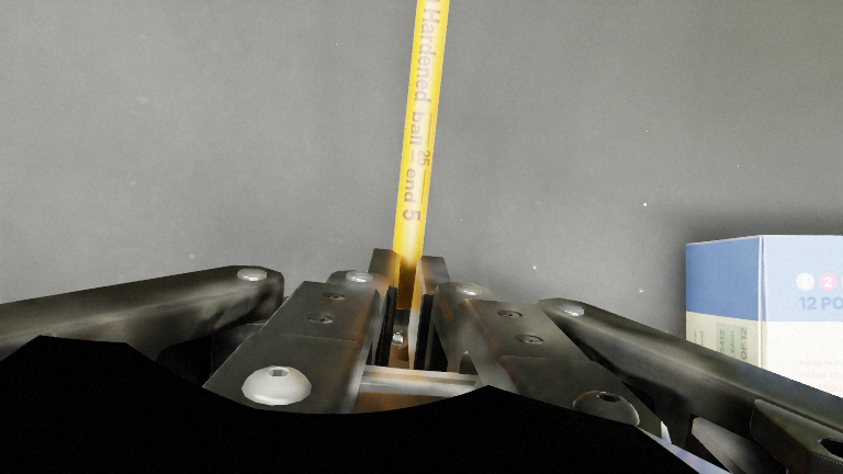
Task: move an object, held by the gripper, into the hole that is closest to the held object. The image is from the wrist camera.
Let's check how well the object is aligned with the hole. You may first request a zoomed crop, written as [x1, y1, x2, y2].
[330, 240, 450, 360]
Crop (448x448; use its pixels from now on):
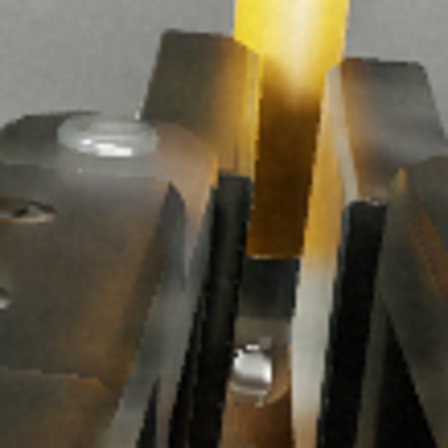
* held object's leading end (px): (251, 395)
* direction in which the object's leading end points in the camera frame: [-0.10, 0.98, 0.16]
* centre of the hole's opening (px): (299, 414)
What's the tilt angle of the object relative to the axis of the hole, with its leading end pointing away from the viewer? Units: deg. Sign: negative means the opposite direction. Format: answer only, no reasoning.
-12
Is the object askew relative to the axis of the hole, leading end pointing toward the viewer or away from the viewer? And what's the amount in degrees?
toward, 12°
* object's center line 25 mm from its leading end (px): (286, 52)
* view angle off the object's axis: 69°
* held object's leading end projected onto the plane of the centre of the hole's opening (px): (253, 414)
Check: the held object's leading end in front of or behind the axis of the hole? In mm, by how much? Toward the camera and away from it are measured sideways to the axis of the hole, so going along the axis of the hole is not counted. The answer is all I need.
behind, 0.6 mm
